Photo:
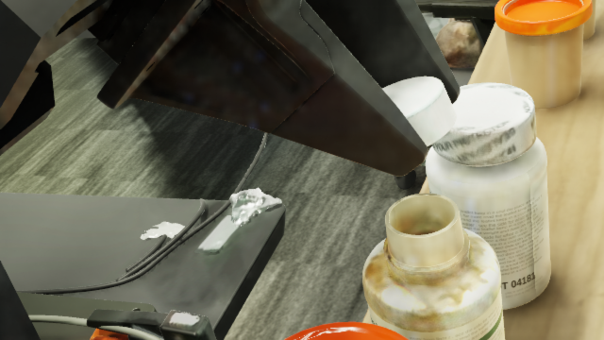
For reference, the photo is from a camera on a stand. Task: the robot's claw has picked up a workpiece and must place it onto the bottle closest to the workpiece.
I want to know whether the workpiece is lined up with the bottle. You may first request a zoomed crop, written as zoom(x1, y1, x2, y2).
zoom(300, 20, 550, 270)
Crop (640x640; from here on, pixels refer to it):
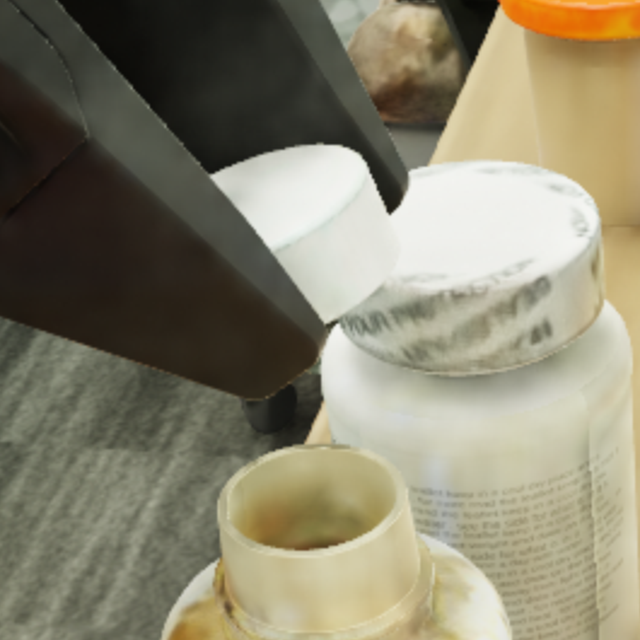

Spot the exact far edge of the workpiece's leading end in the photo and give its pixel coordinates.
[275, 239]

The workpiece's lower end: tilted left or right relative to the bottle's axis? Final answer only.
Right

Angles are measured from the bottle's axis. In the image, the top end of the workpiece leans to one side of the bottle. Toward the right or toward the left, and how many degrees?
Toward the left, 13°

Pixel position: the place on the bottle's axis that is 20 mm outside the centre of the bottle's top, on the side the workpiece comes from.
[289, 350]

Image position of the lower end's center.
[280, 290]

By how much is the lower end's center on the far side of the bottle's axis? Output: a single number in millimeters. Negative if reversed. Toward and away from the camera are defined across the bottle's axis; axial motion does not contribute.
-0.3

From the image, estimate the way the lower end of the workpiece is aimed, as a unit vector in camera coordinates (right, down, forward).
[0.40, 0.83, 0.39]

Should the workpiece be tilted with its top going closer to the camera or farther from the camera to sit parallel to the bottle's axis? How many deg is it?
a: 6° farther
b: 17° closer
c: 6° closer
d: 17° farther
c

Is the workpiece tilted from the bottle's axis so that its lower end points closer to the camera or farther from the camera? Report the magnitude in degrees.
Closer, 6°

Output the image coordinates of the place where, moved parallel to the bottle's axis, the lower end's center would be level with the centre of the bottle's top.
[310, 498]

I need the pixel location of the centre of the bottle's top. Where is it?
[311, 496]

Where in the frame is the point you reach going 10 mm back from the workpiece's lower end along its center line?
[247, 210]
